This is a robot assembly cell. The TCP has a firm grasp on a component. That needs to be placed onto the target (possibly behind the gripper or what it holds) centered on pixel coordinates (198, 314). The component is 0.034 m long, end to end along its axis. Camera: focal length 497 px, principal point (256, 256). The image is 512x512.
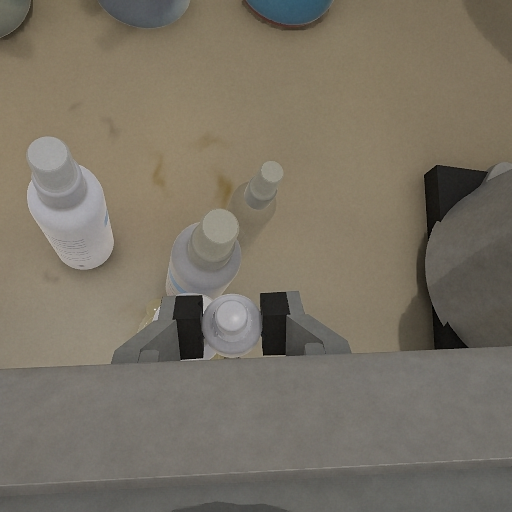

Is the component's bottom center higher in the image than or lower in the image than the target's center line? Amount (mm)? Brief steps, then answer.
Bottom at (232, 328), target at (198, 314)
Gap along the axis ≈ 12.3 mm
Pushed straight on, it lands at (227, 332)
Its miss has a component of 17.5 px down in the image
Scale that way ≈ 2.46 px/mm
Offset = 17.5 / 2.46 = 7.1 mm
Answer: Lower, 7.1 mm
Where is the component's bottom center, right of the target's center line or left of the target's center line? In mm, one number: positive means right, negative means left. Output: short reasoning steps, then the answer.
Bottom at (232, 328), target at (198, 314)
Gap along the axis ≈ 12.3 mm
Pushed straight on, it lands at (227, 332)
Its miss has a component of 29.2 px right
Scale that way ≈ 2.45 px/mm
Offset = 29.2 / 2.45 = 11.9 mm
Answer: 11.9
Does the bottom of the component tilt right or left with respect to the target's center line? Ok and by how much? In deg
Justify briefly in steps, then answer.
Bottom at (232, 328)
30 mm back along its center line: (231, 316)
If it were straight, that would be at (247, 317)
The difference has a component of 15.5 px left
At about 3.02 px/mm, that's 15.5 / 3.02 = 5.1 mm
Its tail end leans asin(5.1 / 30) = 10° that way, so its bottom points right
Answer: Right, 10°
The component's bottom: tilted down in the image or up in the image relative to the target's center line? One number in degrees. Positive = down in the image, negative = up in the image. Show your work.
Bottom at (232, 328)
30 mm back along its center line: (231, 316)
If it were straight, that would be at (247, 317)
The difference has a component of 0.6 px up in the image
At about 3.06 px/mm, that's 0.6 / 3.06 = 0.2 mm
Its tail end leans asin(0.2 / 30) = 0° that way
Answer: 0
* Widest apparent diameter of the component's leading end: 57 px
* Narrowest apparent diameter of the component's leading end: 56 px
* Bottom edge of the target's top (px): (198, 334)
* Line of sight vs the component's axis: 7°
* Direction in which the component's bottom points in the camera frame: [-0.04, 0.27, 0.96]
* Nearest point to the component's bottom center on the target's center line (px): (202, 309)
